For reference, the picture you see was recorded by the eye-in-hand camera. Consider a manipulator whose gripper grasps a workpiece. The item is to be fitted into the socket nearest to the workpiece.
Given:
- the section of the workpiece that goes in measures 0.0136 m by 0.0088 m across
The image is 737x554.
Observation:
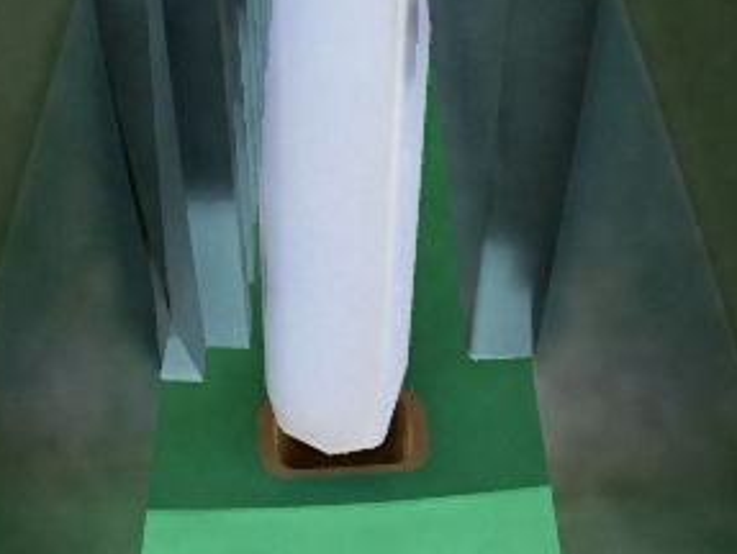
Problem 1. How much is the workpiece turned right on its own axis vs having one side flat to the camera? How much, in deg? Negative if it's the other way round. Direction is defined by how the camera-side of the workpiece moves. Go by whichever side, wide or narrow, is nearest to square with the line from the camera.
-5
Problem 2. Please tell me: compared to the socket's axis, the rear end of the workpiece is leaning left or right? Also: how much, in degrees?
right, 1 deg
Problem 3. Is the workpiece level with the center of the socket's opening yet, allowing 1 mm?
yes
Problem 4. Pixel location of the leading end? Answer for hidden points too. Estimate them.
[340, 432]
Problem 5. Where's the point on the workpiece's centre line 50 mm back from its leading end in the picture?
[345, 27]
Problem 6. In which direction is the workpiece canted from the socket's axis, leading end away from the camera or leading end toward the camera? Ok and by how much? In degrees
toward, 1 deg
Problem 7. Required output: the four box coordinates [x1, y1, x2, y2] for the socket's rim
[273, 396, 413, 469]
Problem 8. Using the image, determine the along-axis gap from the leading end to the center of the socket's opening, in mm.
0.7 mm
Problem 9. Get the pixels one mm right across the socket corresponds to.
9.7
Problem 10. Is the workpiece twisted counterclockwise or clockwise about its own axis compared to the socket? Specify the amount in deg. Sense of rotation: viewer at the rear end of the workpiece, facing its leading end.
clockwise, 10 deg
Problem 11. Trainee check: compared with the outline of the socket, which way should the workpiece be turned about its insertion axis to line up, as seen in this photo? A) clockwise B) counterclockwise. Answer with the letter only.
B
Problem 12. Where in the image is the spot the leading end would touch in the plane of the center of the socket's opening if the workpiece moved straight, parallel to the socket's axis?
[340, 436]
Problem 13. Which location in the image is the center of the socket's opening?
[343, 432]
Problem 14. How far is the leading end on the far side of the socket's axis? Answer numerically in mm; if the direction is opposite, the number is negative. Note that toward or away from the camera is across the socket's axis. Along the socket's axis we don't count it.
-0.5
